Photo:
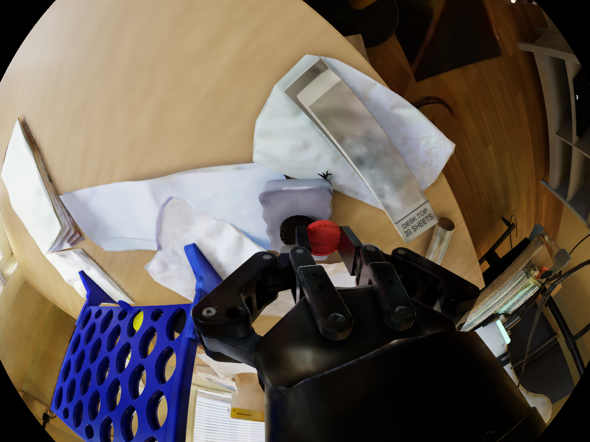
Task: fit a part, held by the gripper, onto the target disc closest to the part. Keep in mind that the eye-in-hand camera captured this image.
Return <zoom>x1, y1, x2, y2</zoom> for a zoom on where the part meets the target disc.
<zoom>260, 180, 380, 300</zoom>
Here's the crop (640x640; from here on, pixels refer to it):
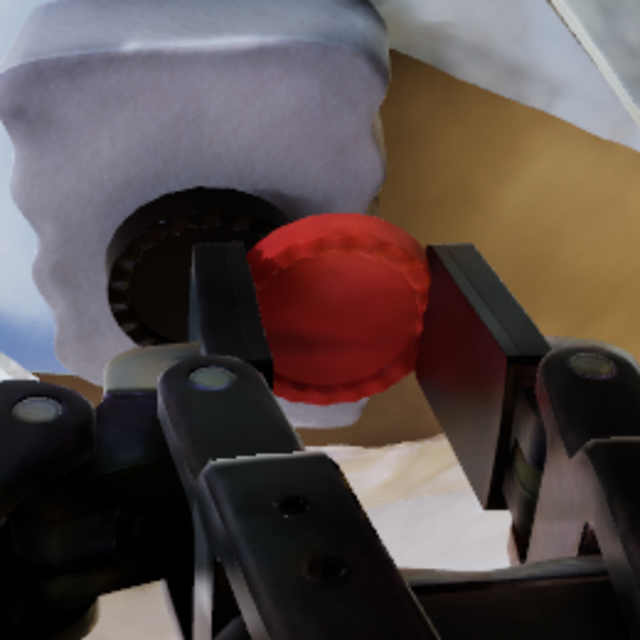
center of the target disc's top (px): [211, 295]
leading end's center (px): [332, 299]
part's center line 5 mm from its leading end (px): [338, 320]
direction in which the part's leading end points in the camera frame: [-0.06, -0.55, 0.83]
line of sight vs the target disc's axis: 42°
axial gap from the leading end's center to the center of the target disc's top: 0.52 cm
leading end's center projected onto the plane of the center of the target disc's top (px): [328, 276]
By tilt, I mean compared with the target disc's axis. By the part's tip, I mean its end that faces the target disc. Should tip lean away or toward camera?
toward
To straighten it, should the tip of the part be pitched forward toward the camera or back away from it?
The tip should be pitched forward toward the camera.
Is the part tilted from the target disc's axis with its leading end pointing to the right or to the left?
left
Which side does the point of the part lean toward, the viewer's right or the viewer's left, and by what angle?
The viewer's left, 2°
